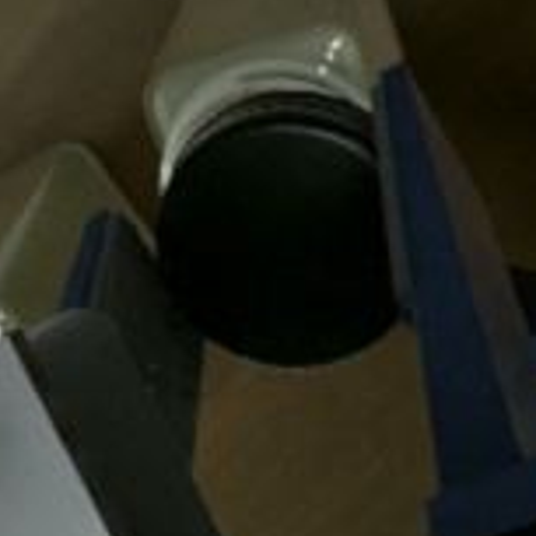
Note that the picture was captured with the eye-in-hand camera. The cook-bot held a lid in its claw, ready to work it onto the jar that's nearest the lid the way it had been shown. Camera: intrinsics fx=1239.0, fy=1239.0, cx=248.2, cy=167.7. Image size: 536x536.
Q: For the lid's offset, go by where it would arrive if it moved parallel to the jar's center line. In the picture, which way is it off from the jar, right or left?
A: right

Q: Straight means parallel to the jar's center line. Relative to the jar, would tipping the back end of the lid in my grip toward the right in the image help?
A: Yes

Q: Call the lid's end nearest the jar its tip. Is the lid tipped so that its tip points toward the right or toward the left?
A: Its tip points toward the right.

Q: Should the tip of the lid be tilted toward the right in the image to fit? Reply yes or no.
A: no

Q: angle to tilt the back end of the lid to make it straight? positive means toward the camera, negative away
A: -6°

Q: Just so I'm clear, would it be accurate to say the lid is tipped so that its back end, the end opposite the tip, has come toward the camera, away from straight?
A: Yes
